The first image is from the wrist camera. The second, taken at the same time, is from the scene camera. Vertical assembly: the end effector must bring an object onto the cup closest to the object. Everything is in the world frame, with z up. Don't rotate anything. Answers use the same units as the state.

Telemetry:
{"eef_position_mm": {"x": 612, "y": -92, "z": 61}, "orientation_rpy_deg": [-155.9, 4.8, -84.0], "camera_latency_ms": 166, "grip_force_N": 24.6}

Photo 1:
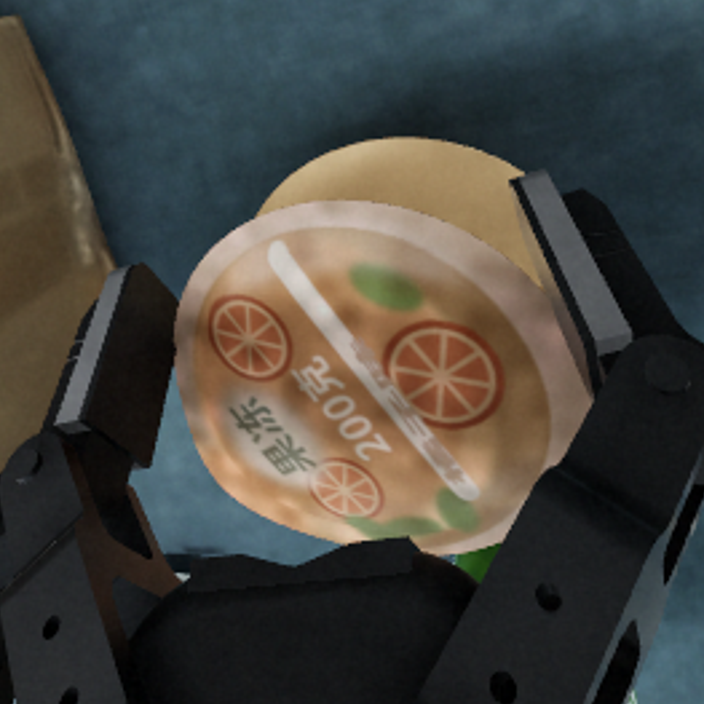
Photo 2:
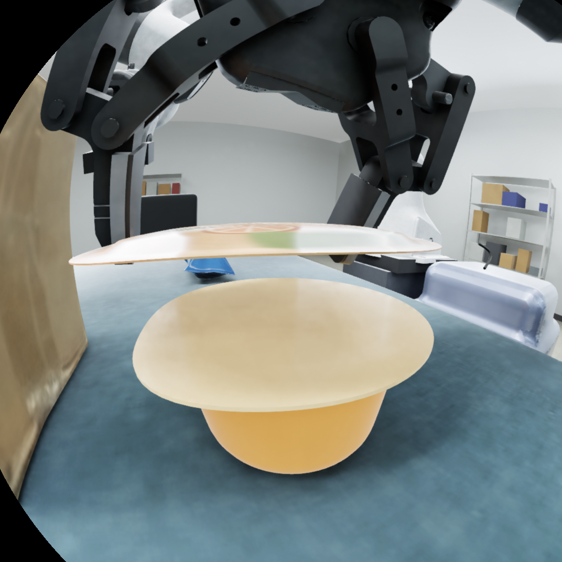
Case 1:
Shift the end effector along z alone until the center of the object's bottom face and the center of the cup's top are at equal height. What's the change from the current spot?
{"x": 0, "y": 0, "z": -25}
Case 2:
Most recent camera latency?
166 ms
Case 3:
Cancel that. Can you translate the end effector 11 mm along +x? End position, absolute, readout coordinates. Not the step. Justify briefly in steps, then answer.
Now at {"x": 612, "y": -92, "z": 61}
Move by {"x": 11, "y": 0, "z": 0}
x: 612 + 11 = 623
y: -92 + 0 = -92
z: 61 + 0 = 61
So: {"x": 623, "y": -92, "z": 61}
